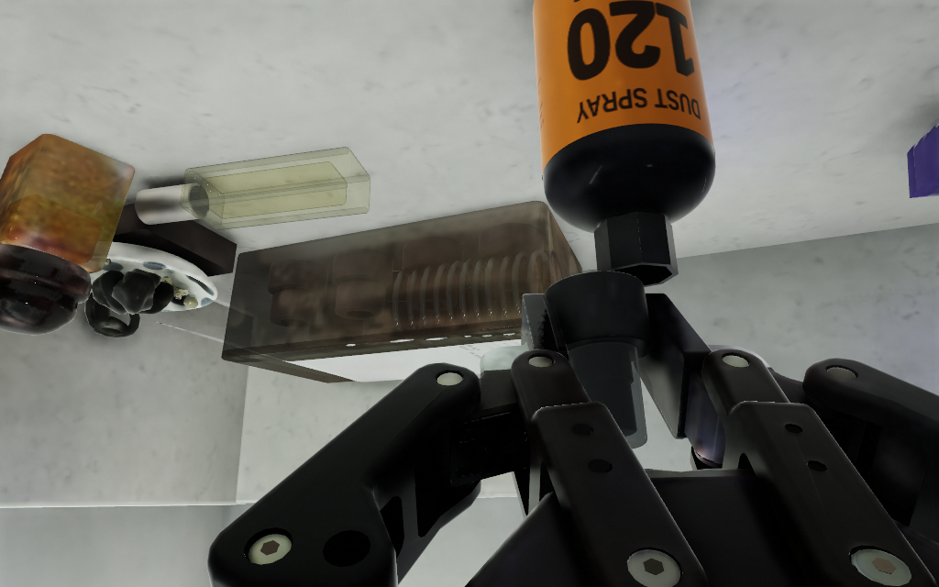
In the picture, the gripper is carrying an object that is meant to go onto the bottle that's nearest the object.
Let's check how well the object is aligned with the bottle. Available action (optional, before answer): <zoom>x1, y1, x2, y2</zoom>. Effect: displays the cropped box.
<zoom>450, 200, 710, 460</zoom>
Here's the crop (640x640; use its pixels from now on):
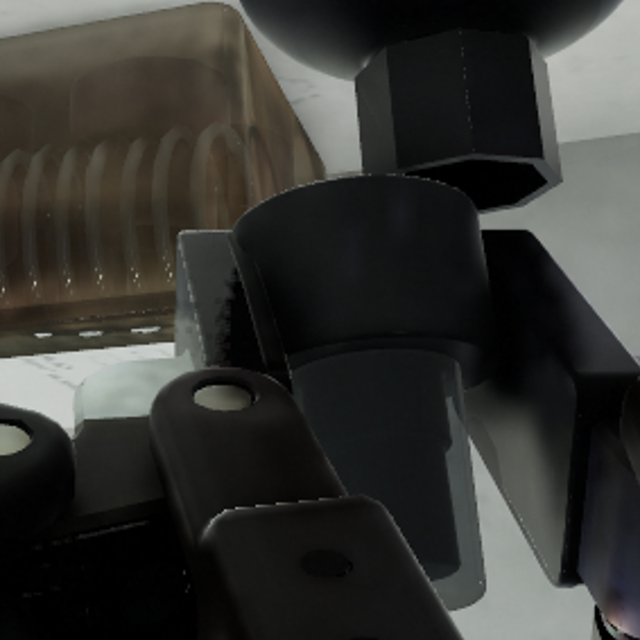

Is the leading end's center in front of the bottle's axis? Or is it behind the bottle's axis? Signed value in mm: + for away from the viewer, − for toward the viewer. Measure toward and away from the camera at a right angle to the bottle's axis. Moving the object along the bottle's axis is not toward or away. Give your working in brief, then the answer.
Leading end at [351, 225], bottle at [461, 188]
Gap along the axis ≈ 4.5 mm
Pushed straight on, it lands at [348, 185]
Its miss has a component of 13.9 px toward the viewer
Scale that way ≈ 3.09 px/mm
Offset = 13.9 / 3.09 = 4.5 mm
Final answer: -4.5

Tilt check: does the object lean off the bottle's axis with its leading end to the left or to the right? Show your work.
Leading end at [351, 225]
30 mm back along its center line: [386, 501]
If it were straight, that would be at [376, 507]
The difference has a component of 11.9 px to the right
At about 10.28 px/mm, that's 11.9 / 10.28 = 1.2 mm
Its back end leans asin(1.2 / 30) = 2° that way, so its leading end points to the left
Final answer: Left

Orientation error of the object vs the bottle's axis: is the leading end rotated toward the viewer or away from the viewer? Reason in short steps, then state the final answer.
If it were straight, the object would be seen about 72° from end-on
It's seen about 66° from end-on
Its back end leans 72 - 66 = 6° toward the viewer, so its leading end points away from the viewer
Final answer: Away
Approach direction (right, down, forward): [-0.02, -0.95, 0.32]
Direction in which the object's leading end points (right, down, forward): [-0.03, -0.91, 0.41]
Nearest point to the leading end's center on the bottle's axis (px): [466, 227]
